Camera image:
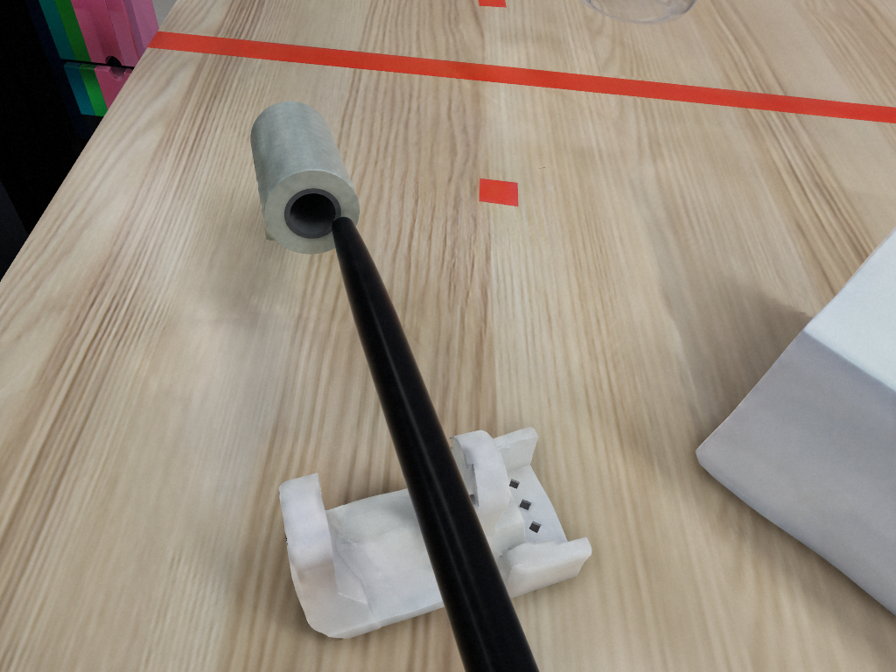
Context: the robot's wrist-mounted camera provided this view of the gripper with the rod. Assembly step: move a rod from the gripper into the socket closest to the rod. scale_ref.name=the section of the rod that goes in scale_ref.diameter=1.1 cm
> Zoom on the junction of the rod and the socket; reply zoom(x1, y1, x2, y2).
zoom(260, 160, 400, 300)
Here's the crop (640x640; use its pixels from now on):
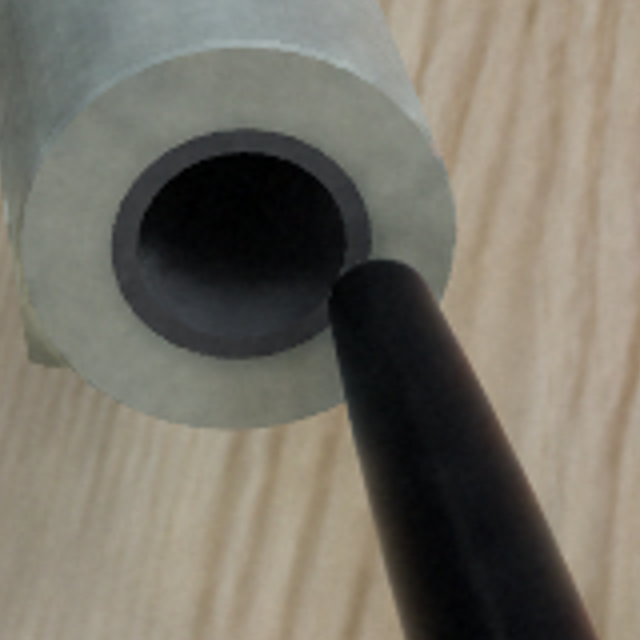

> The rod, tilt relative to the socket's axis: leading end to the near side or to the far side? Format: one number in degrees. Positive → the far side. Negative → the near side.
-1

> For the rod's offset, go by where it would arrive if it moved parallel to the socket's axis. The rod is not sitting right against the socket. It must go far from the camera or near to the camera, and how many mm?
Near to the camera, by 2 mm.

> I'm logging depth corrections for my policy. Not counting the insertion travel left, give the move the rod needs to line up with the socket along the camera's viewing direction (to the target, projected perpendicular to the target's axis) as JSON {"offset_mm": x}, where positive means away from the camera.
{"offset_mm": -2}

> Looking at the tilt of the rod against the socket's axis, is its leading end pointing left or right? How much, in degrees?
0°

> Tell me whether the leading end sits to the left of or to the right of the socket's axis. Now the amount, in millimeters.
Right, 8 mm

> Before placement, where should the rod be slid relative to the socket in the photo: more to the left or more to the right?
It should be slid more to the left.
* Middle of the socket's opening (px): (242, 247)
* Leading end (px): (374, 288)
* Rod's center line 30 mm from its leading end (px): (458, 528)
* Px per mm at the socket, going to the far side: 12.4
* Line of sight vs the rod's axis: 32°

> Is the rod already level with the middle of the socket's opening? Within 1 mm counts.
No
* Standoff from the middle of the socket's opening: 7 mm
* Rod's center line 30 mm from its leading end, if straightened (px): (455, 521)
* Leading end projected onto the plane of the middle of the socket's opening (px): (356, 237)
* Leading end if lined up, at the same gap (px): (257, 298)
